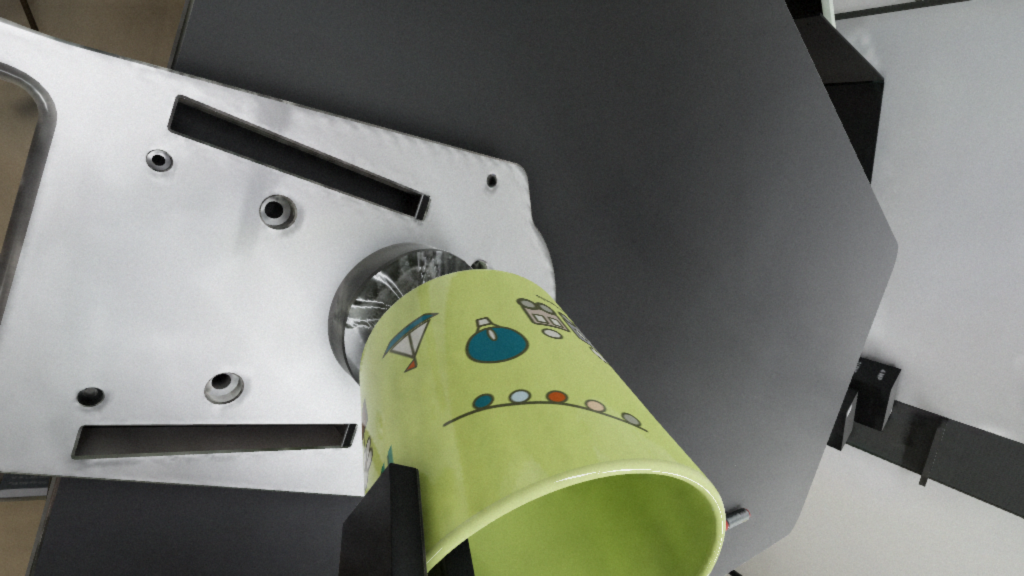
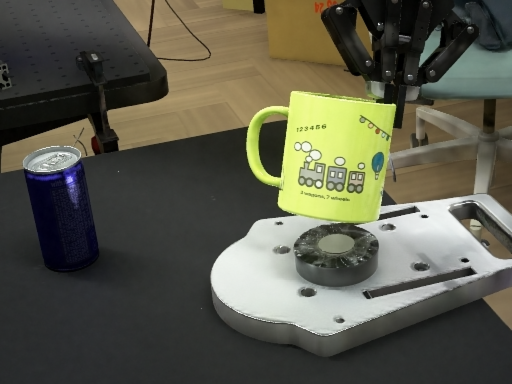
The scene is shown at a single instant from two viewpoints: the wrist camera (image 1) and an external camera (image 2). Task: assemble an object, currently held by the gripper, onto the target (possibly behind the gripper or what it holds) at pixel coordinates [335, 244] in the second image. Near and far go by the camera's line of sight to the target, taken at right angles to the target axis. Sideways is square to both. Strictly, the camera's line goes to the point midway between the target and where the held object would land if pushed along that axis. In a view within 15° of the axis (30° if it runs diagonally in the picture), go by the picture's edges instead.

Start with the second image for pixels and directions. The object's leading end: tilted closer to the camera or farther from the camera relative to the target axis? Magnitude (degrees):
21° closer
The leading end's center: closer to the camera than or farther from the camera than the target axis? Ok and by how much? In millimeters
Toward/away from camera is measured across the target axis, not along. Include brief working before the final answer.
The second image: leading end at (327, 212), target at (335, 244)
The first image: leading end at (469, 362), target at (425, 328)
Let g be the gap along the axis, d the offset away from the second image's camera, and s the offset to the right in the second image
s ≈ -5.6 mm
In the second image it looks 26.4 mm out along the axis: 0.85 g + 0.53 d = 26.4
In the first image it looks 2.3 mm across the axis (down is positive): 1.0 d = 2.3
Solving: g = 29.6 mm, d = 2.3 mm
So: 2.3 mm farther
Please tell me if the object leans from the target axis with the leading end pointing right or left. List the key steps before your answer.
Leading end at (327, 212)
50 mm back along its center line: (336, 153)
If it were straight, that would be at (325, 158)
The difference has a component of 10.9 px right
At about 1.24 px/mm, that's 10.9 / 1.24 = 8.8 mm
Its tail end leans asin(8.8 / 50) = 10° that way, so its leading end points left
So: Left
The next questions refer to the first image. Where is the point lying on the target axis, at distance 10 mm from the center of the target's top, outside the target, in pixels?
(437, 335)
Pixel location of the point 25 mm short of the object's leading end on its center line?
(486, 403)
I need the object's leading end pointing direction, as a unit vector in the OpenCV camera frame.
[-0.31, -0.44, 0.84]
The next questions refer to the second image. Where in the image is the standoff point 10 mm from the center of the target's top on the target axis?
(335, 234)
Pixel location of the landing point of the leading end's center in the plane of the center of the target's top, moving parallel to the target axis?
(329, 243)
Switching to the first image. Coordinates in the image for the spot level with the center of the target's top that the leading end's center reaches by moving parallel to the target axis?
(431, 338)
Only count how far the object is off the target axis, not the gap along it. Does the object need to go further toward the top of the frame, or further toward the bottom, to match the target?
Further toward the top
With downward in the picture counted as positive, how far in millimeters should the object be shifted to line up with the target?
-2.3 mm
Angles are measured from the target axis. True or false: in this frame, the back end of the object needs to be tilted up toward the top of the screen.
True
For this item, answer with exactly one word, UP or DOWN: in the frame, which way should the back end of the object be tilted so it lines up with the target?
UP
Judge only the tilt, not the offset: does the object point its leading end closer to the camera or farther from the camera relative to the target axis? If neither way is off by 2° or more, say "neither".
Farther
